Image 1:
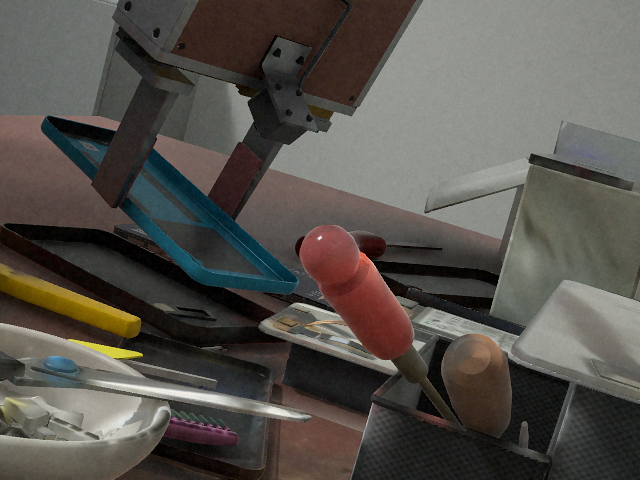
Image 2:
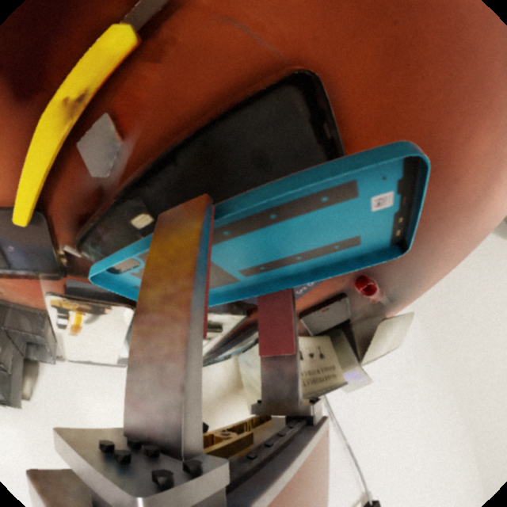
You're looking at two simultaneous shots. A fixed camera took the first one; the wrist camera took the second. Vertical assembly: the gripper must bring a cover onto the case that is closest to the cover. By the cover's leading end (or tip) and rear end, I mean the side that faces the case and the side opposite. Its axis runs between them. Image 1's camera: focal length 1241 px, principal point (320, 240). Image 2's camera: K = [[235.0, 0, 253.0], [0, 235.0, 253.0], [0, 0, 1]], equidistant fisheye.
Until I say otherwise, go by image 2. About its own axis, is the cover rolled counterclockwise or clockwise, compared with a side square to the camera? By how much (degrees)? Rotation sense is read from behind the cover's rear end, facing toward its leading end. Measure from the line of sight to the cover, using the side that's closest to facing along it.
27 degrees counterclockwise
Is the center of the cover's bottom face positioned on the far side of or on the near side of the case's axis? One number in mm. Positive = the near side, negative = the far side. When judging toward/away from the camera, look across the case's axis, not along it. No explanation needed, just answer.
-6
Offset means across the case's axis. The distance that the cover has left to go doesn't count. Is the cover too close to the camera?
No.
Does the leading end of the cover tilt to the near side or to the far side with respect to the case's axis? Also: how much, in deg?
9 degrees to the near side
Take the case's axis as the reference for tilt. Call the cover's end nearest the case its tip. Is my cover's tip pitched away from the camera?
No.
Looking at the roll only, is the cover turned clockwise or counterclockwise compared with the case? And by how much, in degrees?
1 degree clockwise
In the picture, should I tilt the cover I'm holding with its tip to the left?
Yes
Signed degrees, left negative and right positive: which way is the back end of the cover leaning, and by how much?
-12°
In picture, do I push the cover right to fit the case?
No
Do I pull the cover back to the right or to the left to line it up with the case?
left
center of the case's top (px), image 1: (143, 272)
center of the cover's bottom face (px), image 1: (162, 209)
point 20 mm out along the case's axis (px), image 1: (152, 237)
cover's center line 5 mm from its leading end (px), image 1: (166, 201)
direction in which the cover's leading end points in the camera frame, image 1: [-0.47, 0.84, 0.27]
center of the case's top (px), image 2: (207, 207)
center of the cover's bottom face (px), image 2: (242, 254)
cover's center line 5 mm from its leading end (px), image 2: (243, 263)
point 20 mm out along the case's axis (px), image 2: (212, 232)
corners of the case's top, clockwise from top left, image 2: (67, 249), (314, 59), (353, 179), (157, 295)
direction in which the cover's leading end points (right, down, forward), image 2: [-0.08, -0.87, 0.49]
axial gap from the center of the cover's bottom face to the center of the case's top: 34 mm
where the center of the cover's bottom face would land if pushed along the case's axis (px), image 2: (228, 209)
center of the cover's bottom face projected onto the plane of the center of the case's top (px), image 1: (147, 268)
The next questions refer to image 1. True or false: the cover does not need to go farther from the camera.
True
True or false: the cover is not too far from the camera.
False
